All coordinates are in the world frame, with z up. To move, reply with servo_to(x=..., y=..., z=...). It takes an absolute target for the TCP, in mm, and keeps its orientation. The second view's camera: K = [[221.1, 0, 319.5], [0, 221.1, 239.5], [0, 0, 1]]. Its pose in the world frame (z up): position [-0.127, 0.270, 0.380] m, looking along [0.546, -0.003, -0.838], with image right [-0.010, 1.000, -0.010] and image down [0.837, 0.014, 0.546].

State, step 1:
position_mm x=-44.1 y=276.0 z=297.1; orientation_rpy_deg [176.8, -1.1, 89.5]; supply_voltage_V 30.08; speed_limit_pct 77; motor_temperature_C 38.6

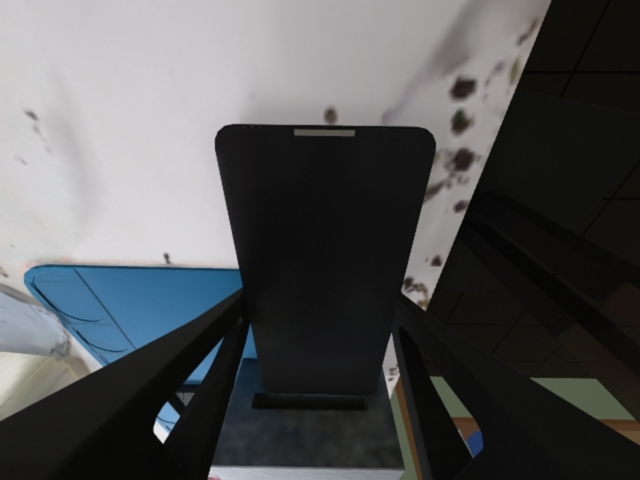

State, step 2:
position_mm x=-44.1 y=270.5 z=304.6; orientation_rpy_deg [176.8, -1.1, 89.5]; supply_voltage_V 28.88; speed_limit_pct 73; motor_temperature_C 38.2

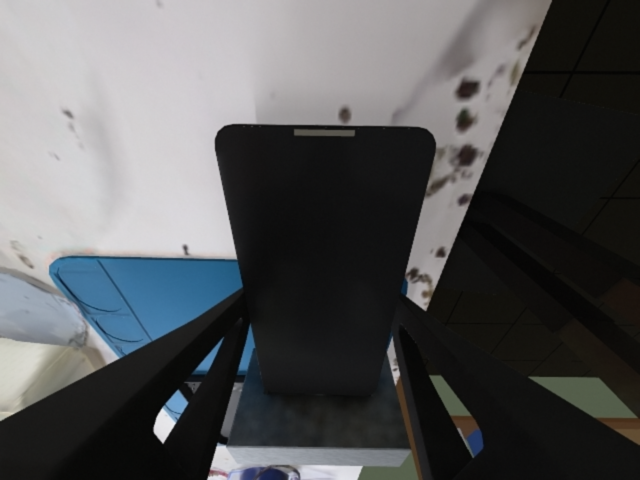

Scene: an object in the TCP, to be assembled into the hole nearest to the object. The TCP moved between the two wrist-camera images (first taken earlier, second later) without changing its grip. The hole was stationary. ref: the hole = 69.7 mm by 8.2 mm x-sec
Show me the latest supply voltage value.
28.88 V
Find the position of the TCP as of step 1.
x=-44.1 y=276.0 z=297.1
